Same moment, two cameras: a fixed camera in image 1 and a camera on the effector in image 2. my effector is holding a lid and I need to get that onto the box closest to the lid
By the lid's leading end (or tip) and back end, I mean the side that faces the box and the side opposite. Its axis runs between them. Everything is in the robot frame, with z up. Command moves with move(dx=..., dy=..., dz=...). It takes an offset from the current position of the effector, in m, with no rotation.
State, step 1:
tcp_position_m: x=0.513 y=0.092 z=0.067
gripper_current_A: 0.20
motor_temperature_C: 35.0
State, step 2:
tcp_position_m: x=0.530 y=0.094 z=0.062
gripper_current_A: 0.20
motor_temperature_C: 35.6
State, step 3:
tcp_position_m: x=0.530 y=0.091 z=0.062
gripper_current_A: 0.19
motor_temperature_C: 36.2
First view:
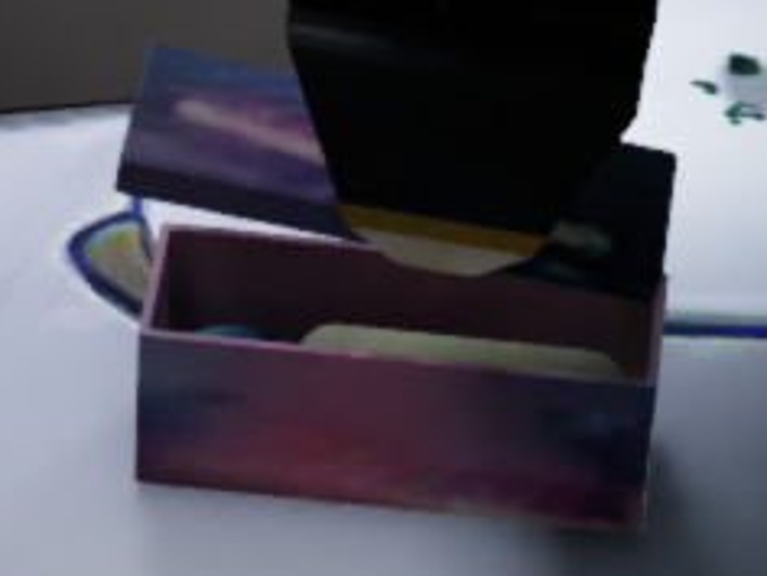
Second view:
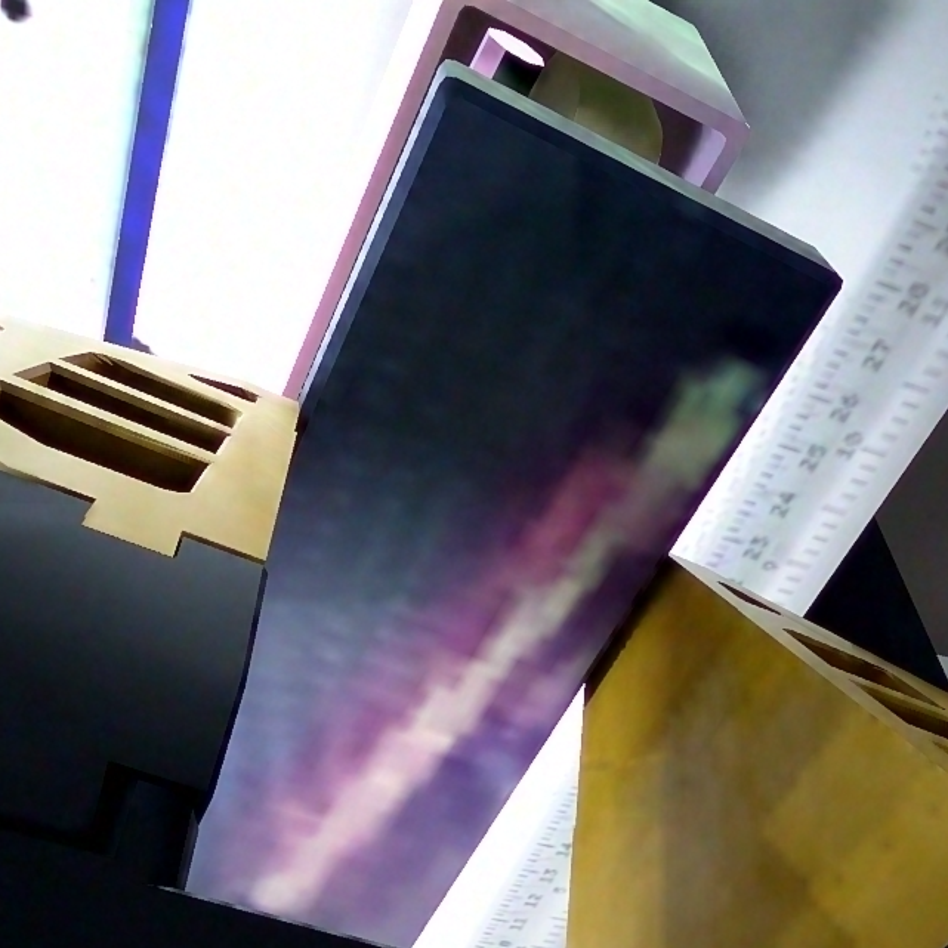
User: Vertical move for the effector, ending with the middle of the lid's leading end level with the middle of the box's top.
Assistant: move(dx=0.000, dy=0.000, dz=-0.027)
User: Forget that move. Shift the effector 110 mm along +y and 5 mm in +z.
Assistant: move(dx=0.000, dy=0.110, dz=0.005)
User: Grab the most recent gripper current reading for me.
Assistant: 0.19 A
